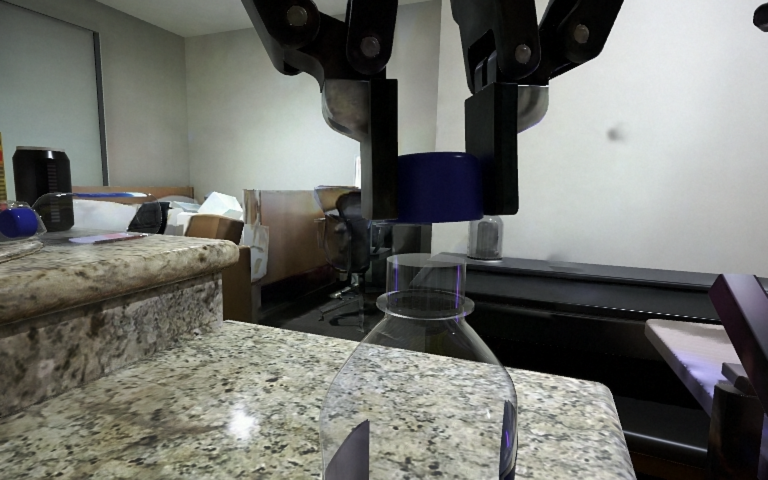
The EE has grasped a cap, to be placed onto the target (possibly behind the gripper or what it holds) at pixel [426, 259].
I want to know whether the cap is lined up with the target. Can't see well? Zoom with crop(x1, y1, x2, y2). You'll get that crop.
crop(330, 100, 510, 280)
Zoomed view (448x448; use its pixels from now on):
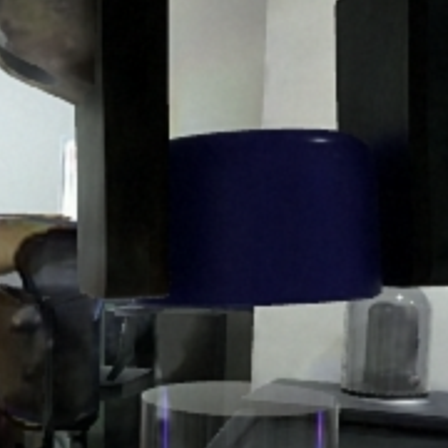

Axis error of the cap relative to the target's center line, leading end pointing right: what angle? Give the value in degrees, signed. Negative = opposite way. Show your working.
Leading end at x=255, y=300
20 mm back along its center line: x=250, y=140
If it were straight, that would be at x=261, y=140
The difference has a component of 11.3 px left
At about 8.07 px/mm, that's 11.3 / 8.07 = 1.4 mm
Its top leans asin(1.4 / 20) = 4° that way, so its leading end points right
Answer: 4

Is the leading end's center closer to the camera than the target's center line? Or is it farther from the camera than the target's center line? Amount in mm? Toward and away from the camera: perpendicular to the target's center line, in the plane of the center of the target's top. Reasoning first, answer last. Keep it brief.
Leading end at x=255, y=300, target at x=239, y=396
Gap along the axis ≈ 12.6 mm
Pushed straight on, it lands at x=252, y=398
Its miss has a component of 1.3 px closer to the camera
Scale that way ≈ 1.34 px/mm
Offset = 1.3 / 1.34 = 1.0 mm
Answer: 1.0 mm closer

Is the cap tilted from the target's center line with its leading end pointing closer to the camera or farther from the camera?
Closer

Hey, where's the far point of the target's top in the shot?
x=240, y=381

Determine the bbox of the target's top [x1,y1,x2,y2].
[140, 380, 340, 415]

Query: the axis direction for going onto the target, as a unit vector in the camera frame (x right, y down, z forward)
[-0.02, 0.99, 0.13]

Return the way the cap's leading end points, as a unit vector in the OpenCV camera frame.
[0.04, 1.00, 0.08]

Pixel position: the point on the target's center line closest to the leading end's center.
x=242, y=299

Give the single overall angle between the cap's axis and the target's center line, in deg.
5
